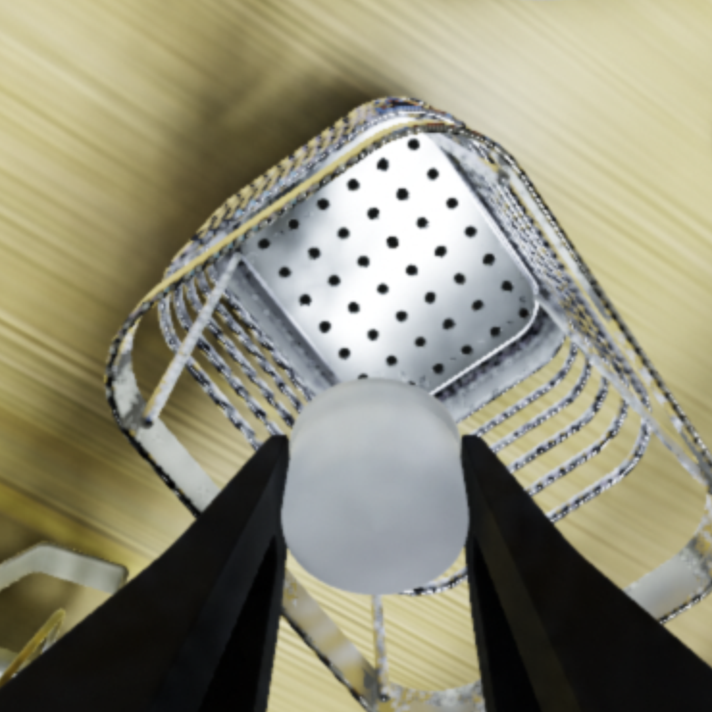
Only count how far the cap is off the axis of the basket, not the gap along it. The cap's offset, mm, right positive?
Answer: -10.7 mm
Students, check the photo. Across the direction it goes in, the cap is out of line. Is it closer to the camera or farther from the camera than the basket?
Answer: Farther
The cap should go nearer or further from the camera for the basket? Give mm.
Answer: Nearer, 2.4 mm.
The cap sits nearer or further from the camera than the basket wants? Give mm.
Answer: Further, 2.4 mm.
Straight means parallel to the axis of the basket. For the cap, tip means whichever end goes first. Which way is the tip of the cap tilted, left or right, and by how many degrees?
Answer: Right, 5 degrees
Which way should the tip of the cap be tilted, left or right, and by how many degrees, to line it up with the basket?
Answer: Left, 5 degrees
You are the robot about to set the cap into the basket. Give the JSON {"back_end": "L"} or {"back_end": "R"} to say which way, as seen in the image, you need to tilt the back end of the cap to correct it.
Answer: {"back_end": "R"}
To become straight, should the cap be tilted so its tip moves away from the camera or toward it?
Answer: It should be tilted so its tip moves away from the camera.
